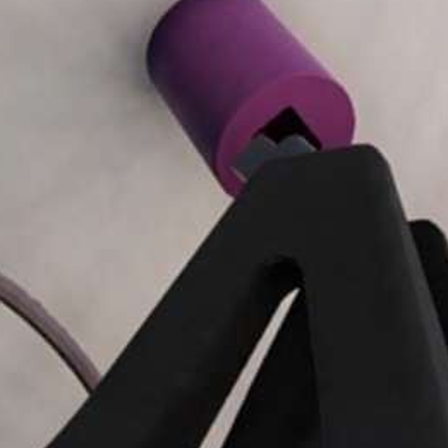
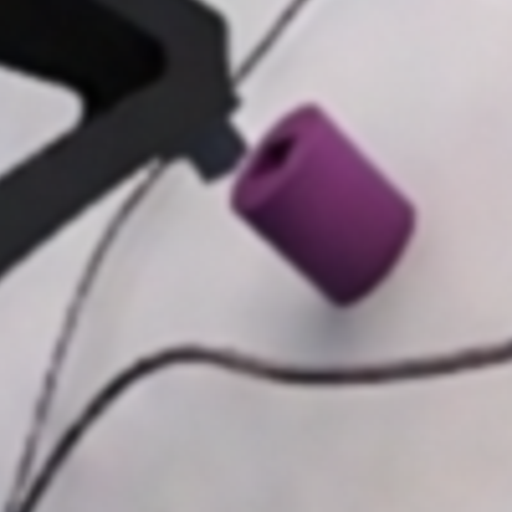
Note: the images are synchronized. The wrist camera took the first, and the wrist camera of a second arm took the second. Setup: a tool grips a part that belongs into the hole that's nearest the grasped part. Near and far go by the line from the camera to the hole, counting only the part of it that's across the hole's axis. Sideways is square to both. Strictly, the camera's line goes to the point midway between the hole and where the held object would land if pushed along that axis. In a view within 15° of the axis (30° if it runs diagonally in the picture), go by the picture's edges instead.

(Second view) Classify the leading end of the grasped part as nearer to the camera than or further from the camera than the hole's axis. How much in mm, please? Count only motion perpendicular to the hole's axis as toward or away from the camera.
1.4 mm further
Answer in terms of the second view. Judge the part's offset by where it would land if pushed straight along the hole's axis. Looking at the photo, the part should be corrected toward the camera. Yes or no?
Yes
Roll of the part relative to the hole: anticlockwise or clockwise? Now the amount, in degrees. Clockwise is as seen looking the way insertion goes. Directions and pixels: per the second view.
1.0° anticlockwise
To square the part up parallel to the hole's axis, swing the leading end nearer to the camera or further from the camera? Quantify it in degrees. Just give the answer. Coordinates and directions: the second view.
4.9° further
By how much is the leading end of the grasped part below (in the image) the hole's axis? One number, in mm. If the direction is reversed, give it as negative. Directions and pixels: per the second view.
5.8
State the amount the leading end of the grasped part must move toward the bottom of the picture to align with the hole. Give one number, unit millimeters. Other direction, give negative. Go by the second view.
-5.8
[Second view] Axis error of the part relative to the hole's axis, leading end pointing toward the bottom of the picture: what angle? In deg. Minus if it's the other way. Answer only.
7.4
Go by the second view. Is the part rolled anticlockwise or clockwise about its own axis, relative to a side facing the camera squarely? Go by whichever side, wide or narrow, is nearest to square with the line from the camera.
anticlockwise
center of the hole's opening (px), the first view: [287, 143]
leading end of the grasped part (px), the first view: [262, 167]
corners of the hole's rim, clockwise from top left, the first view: [248, 138], [290, 103], [324, 147], [285, 180]
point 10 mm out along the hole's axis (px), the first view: [323, 187]
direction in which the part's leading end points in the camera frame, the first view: [-0.55, -0.29, 0.78]
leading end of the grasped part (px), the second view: [228, 166]
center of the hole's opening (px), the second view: [274, 156]
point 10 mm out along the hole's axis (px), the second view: [235, 117]
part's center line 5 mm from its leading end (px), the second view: [211, 143]
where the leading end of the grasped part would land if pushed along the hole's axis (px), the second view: [247, 185]
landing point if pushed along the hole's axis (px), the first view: [246, 145]
